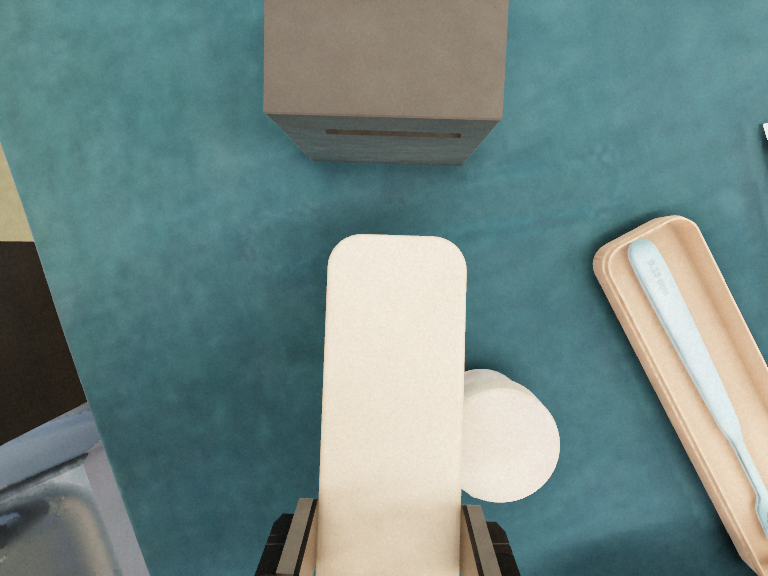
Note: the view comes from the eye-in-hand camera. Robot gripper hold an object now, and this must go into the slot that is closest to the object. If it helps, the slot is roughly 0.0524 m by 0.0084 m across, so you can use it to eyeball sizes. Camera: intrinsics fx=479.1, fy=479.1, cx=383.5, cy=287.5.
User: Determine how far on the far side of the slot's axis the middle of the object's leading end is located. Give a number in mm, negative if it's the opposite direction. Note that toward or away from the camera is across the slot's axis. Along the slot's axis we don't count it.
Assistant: -12
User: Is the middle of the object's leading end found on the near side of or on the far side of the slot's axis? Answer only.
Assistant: Near side
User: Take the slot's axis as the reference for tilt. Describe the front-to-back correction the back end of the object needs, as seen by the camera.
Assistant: Leaning away from the camera
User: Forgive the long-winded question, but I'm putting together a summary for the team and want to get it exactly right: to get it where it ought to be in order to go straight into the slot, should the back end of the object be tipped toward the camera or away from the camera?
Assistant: Away
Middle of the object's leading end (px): (398, 235)
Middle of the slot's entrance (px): (393, 133)
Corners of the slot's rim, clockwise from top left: (323, 129), (462, 133), (459, 138), (326, 134)
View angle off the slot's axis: 77°
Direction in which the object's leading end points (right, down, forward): [0.03, -1.00, 0.05]
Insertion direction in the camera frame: [0.03, -1.00, -0.09]
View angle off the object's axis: 81°
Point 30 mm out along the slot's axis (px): (390, 212)
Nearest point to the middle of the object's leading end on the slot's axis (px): (389, 235)
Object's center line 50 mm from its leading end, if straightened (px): (393, 368)
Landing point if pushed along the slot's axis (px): (402, 126)
